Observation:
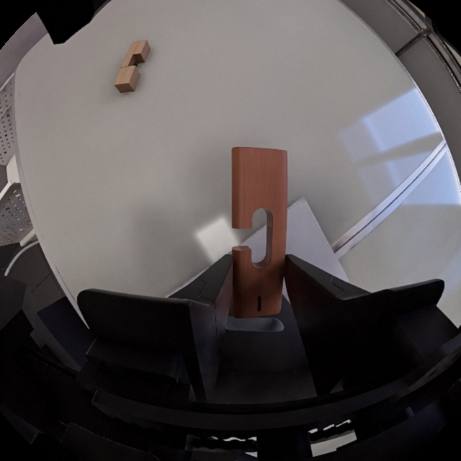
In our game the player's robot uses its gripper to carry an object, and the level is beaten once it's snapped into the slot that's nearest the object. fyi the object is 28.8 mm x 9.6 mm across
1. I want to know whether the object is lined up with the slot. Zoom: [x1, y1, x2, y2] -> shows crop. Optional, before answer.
[160, 130, 420, 390]
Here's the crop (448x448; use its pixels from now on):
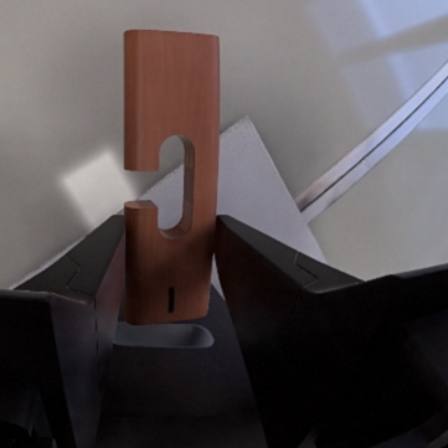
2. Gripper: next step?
Swing the object's back end 5 deg right and 6 deg farther from the camera, pivoting on its leading end. Turn it 6 deg clockwise, as seen from its back end. Then slide it straight in.
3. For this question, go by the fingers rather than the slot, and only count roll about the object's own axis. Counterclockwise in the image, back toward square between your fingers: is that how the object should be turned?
No
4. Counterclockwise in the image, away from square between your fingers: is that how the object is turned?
Yes
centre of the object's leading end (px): (166, 314)
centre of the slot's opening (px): (160, 334)
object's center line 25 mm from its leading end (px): (169, 246)
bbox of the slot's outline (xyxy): [110, 322, 209, 346]
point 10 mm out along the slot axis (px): (164, 309)
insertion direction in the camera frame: [-0.11, 0.99, 0.08]
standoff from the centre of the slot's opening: 8.6 mm
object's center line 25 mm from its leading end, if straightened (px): (177, 244)
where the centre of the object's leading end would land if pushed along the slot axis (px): (162, 335)
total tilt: 8 deg
